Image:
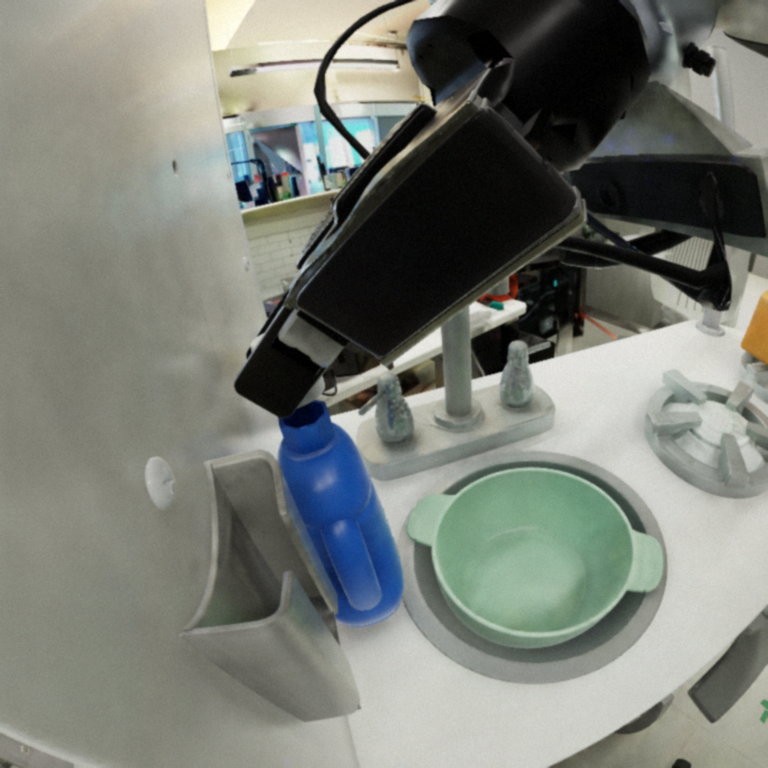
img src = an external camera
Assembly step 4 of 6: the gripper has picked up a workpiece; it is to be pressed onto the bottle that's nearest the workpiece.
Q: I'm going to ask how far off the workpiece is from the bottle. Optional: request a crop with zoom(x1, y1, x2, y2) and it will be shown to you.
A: zoom(230, 340, 340, 450)
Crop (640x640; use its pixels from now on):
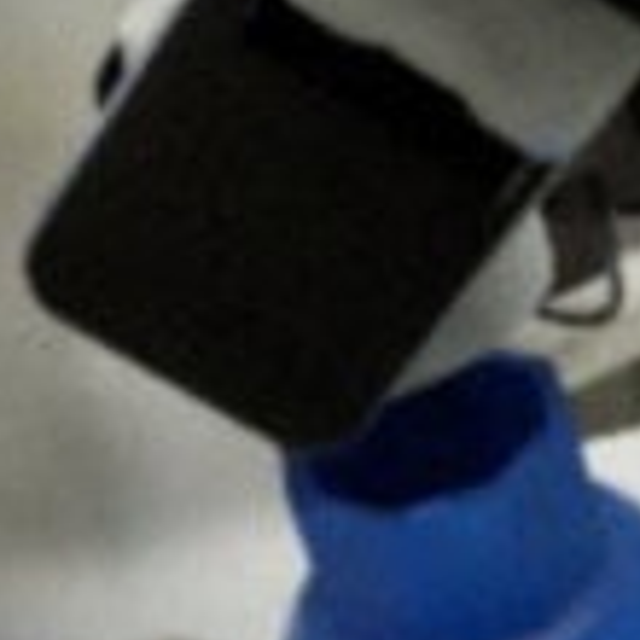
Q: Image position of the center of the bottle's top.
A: (424,428)
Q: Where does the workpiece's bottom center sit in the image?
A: (364,317)
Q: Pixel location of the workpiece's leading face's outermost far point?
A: (342,240)
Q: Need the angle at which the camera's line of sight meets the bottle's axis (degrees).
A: 58°
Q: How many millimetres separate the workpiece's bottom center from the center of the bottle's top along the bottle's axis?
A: 5.6 mm
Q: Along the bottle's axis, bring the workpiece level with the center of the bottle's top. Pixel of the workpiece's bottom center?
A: (386,388)
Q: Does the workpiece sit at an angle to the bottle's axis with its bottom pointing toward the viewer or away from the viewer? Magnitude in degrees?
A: Toward, 3°
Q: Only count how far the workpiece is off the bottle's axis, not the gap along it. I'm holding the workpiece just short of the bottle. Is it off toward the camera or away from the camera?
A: It's off away from the camera.
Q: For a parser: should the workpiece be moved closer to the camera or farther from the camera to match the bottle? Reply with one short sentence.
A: It should be moved closer to the camera.
